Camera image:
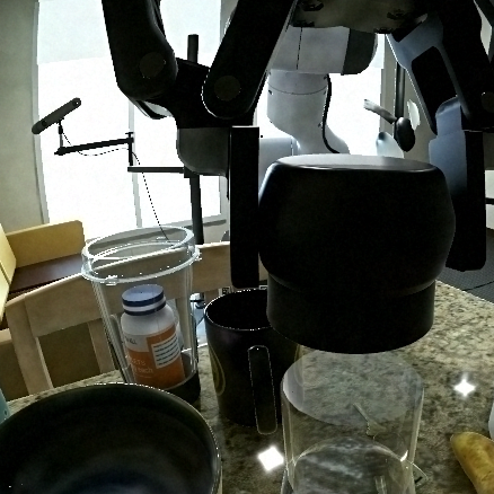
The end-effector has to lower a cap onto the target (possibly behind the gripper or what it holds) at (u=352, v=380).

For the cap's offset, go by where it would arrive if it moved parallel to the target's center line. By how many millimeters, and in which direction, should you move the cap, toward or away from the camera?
3 mm toward the camera
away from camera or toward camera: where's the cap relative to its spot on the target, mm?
away from camera, 3 mm
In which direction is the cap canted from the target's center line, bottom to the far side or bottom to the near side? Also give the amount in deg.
far side, 1°
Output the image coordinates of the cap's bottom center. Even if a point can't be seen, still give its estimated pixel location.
(350, 310)
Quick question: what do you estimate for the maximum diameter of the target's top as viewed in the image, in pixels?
139 px
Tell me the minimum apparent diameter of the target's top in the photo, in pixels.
80 px
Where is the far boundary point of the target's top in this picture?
(353, 345)
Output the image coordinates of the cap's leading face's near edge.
(348, 354)
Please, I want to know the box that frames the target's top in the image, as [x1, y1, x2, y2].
[283, 345, 421, 425]
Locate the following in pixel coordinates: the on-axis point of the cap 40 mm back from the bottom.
(356, 169)
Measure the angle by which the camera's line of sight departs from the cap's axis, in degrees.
64°
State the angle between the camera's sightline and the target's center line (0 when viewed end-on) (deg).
55°
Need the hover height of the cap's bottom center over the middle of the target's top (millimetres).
22 mm
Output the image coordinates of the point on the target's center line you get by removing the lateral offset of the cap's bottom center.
(354, 314)
